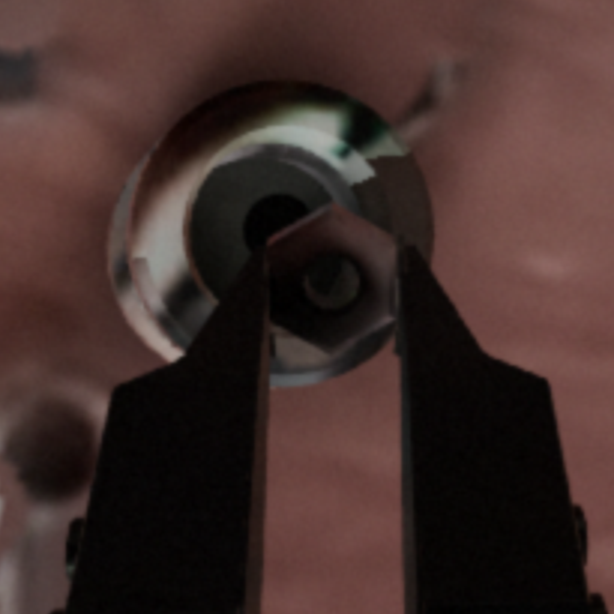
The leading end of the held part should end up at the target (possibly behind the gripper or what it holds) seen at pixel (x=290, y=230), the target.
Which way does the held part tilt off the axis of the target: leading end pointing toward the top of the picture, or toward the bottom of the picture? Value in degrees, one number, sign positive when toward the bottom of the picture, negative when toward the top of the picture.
-9
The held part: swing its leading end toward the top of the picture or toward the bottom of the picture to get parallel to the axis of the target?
down
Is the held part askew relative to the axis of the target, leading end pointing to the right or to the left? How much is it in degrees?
right, 12°
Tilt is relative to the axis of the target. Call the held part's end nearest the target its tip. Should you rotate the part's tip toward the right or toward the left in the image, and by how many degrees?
Toward the left, 12°
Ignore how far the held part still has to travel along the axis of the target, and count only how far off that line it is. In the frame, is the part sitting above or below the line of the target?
Below
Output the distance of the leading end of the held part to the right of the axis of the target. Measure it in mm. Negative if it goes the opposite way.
3
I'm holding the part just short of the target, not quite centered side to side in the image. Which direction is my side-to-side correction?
Leftward.
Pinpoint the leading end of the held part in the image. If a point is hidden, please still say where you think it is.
[331, 270]
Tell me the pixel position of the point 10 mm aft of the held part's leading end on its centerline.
[331, 283]
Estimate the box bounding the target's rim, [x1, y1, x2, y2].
[186, 128, 390, 334]
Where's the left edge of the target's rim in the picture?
[185, 229]
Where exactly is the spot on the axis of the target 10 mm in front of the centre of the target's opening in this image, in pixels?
[305, 226]
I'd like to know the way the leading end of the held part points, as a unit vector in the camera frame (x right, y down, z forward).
[-0.07, -0.03, 1.00]
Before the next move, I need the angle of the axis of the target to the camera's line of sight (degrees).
11°
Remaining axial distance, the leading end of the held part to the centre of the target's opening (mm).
Unclear from nearly end-on: roughly 8 to 26 mm. A look from the side would settle it.
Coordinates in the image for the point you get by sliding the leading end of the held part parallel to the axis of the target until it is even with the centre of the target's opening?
[312, 271]
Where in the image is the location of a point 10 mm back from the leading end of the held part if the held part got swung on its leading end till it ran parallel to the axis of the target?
[351, 268]
